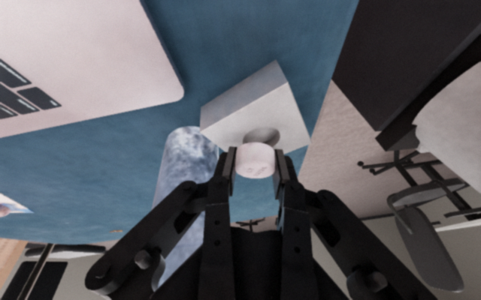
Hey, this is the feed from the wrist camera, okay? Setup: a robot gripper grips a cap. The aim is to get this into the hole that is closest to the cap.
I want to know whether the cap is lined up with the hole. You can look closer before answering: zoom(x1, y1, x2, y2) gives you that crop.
zoom(200, 100, 300, 200)
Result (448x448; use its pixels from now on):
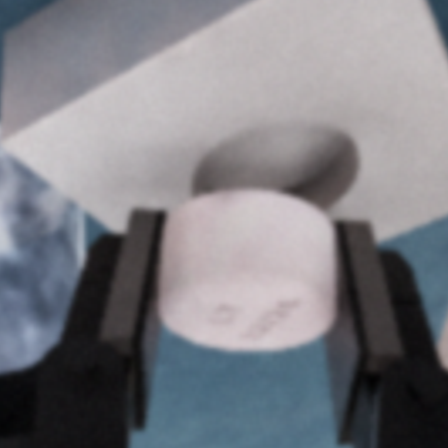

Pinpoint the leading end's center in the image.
(248, 236)

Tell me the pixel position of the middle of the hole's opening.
(275, 180)

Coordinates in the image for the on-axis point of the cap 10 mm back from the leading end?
(246, 282)

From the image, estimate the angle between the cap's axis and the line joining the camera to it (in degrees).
59

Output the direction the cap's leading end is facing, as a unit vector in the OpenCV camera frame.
[0.07, -0.85, 0.52]

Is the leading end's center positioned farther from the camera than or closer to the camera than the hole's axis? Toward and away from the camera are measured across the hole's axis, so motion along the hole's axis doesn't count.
closer

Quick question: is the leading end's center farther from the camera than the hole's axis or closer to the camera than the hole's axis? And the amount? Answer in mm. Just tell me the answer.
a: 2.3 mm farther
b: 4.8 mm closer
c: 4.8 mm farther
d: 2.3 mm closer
b

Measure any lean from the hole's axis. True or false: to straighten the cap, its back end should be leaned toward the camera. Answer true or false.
true

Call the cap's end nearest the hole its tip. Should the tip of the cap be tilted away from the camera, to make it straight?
Yes

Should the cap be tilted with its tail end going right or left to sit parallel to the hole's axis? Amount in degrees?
11° right

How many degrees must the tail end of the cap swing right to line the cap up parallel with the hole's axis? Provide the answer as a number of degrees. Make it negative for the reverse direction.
11

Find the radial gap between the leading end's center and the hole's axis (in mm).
9.1
